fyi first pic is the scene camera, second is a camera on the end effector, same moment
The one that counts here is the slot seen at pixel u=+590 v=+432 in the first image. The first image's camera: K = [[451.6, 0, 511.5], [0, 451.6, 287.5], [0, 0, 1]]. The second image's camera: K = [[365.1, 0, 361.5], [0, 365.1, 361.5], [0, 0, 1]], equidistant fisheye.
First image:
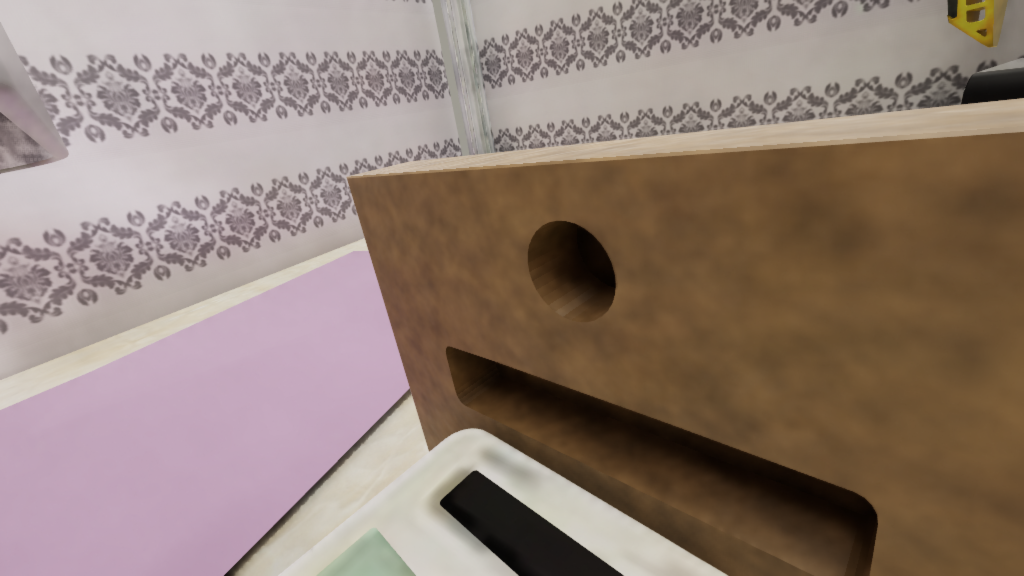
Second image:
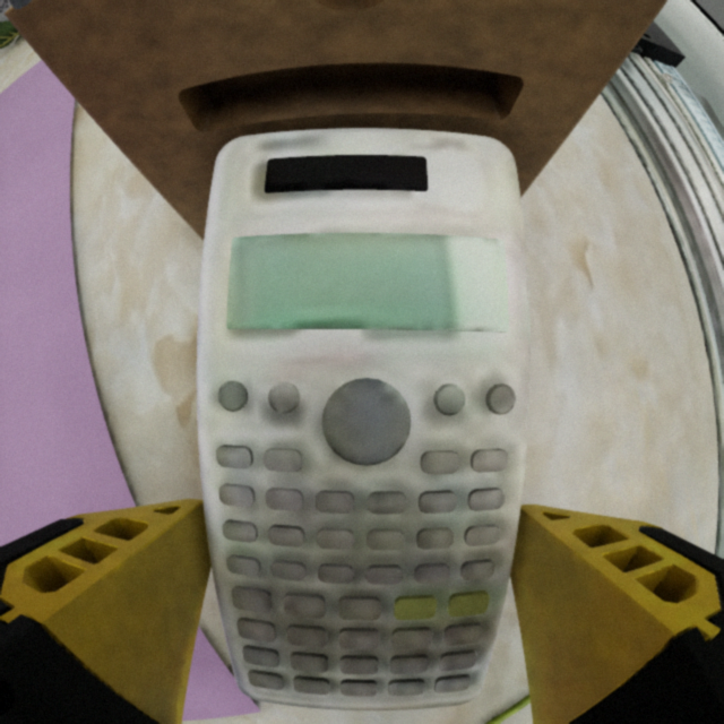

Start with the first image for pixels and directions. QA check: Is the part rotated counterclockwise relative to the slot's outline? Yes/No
Yes

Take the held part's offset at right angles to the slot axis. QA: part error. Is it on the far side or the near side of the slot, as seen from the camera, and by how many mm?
Far side, 10.3 mm

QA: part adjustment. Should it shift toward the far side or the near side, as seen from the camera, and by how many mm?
Near side, 10.3 mm

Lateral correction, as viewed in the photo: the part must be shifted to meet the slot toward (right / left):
Left

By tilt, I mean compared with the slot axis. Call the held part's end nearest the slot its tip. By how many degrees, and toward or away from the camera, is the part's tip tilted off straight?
7 degrees, toward the camera.
